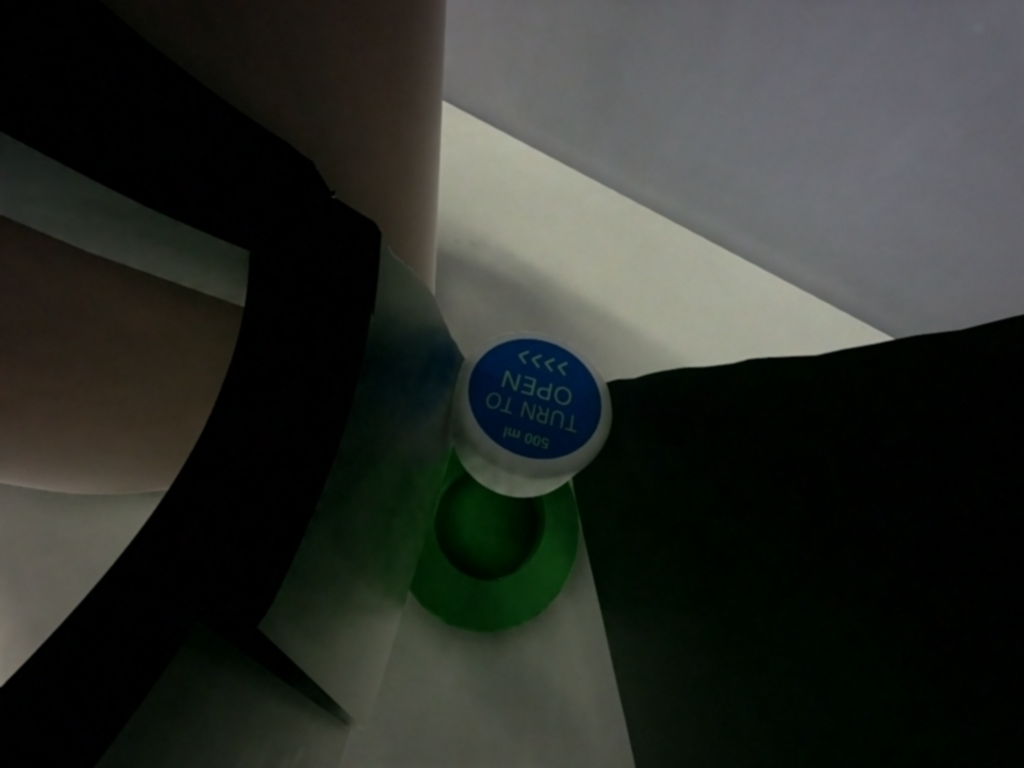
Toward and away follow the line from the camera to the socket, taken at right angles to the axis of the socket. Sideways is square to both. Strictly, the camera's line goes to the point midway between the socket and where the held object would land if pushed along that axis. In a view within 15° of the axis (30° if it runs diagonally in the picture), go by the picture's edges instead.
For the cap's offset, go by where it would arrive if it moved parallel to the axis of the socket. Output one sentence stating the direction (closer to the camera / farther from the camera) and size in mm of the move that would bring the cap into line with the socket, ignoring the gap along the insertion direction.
Move it 12 mm closer to the camera.
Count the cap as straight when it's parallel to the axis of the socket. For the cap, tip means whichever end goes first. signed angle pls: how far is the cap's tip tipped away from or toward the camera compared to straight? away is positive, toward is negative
+3°
